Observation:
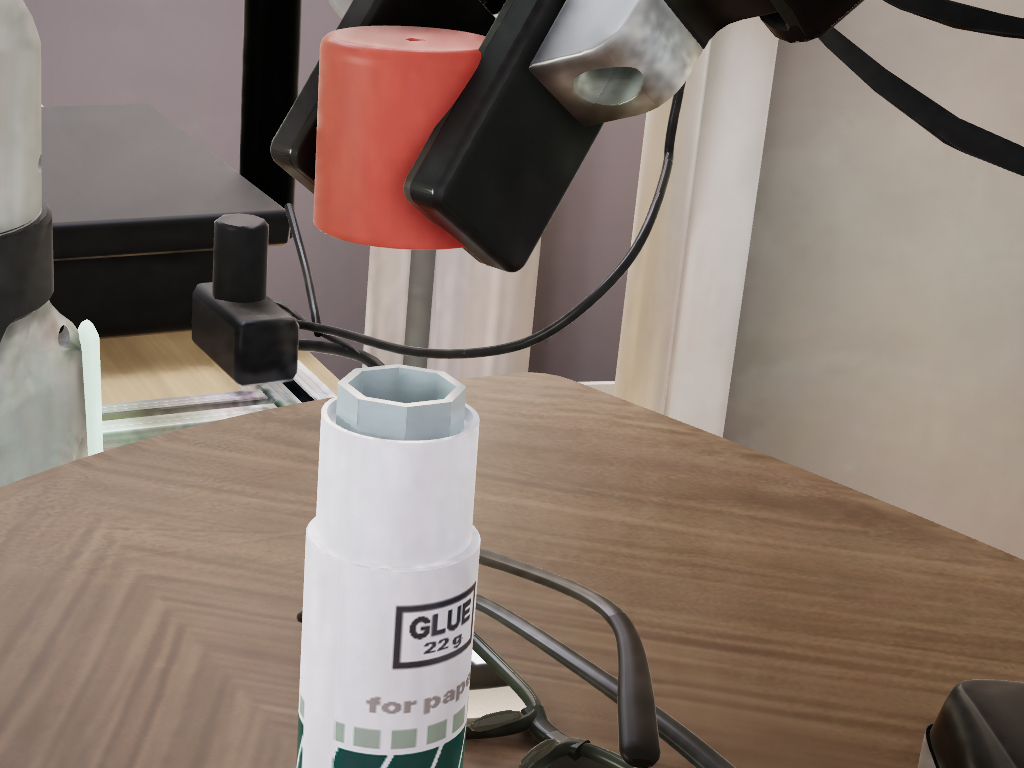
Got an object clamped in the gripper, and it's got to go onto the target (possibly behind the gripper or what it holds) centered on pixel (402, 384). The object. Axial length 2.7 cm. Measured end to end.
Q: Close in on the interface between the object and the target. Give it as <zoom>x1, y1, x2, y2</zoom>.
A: <zoom>90, 0, 680, 590</zoom>
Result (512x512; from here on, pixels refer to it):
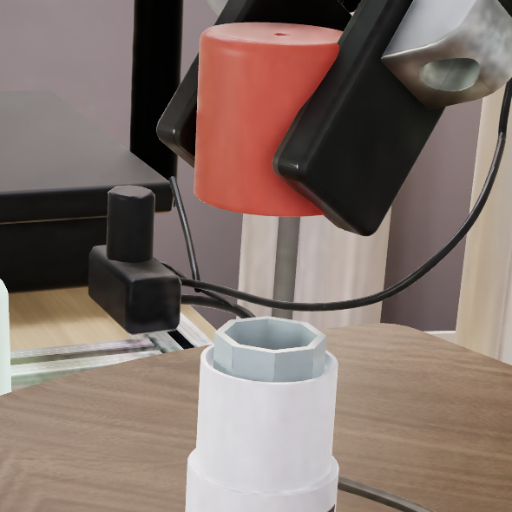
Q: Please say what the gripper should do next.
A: It's lined up and straight, so slide it straight on.
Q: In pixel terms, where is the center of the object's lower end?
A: (274, 196)
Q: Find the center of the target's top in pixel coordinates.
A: (270, 333)
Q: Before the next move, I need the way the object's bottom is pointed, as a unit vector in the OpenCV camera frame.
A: [-0.06, 0.95, 0.32]
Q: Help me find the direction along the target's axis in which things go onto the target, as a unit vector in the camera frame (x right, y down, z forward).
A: [-0.07, 0.94, 0.32]
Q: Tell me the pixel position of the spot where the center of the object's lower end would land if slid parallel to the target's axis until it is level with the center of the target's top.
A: (266, 337)
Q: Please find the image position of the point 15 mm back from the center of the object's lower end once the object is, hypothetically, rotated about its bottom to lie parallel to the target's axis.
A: (280, 105)
